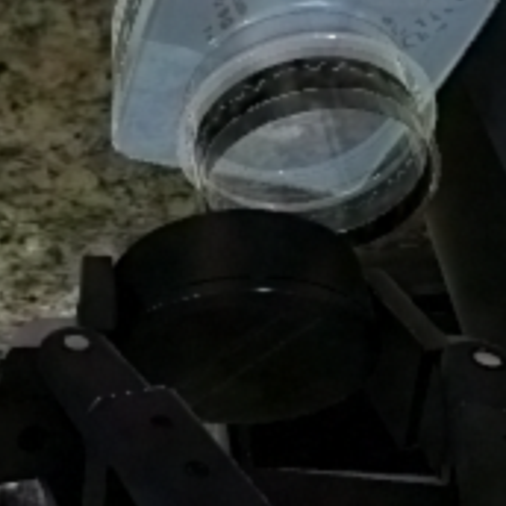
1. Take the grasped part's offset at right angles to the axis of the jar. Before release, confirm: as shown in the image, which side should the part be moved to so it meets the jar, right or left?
Right
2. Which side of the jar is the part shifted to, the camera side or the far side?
The far side, 17.6 mm.
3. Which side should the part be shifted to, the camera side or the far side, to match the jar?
The camera side, 17.6 mm.
